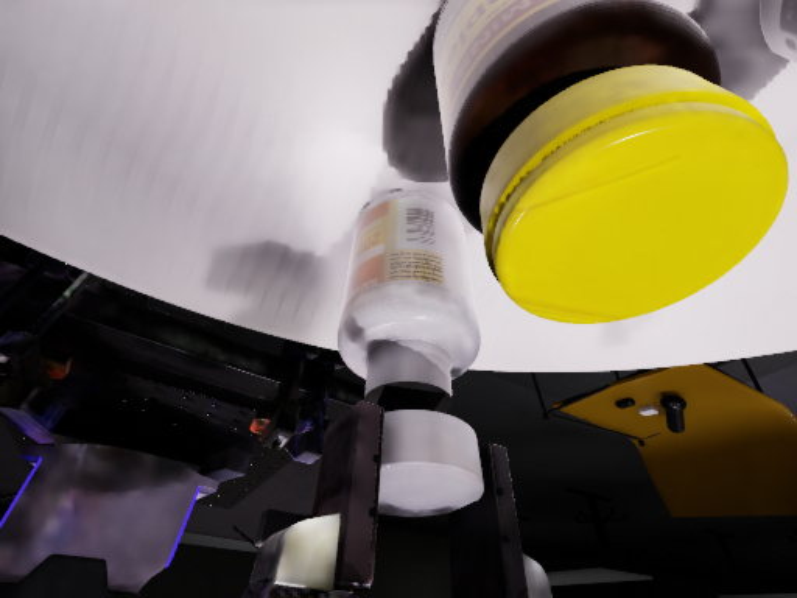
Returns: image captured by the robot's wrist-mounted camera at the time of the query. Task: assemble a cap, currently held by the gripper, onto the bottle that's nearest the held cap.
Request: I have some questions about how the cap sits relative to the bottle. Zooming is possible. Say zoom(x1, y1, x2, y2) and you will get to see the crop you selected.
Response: zoom(280, 310, 500, 530)
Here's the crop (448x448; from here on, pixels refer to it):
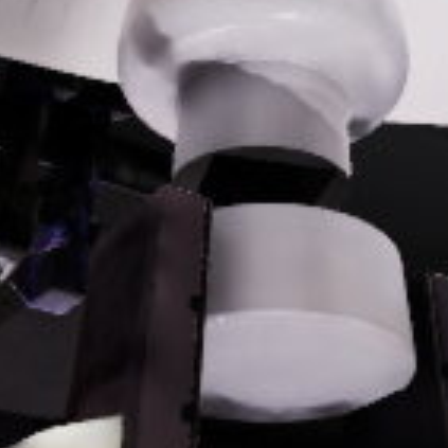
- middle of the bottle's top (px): (261, 190)
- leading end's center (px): (268, 272)
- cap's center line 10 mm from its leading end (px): (269, 341)
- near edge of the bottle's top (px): (261, 145)
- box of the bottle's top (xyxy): [172, 146, 351, 226]
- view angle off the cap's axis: 64°
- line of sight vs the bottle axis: 64°
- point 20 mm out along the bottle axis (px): (260, 312)
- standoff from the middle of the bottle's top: 0.016 m
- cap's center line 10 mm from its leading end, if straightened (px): (268, 344)
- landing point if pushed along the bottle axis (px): (268, 170)
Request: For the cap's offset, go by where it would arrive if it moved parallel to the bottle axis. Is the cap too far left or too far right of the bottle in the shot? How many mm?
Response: Right, 1 mm
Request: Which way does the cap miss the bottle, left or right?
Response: right
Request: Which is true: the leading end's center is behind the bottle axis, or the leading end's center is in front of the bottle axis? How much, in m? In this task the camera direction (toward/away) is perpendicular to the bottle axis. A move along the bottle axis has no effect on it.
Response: 0.007 m in front
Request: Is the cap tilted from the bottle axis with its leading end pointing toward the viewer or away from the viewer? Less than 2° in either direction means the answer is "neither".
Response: away
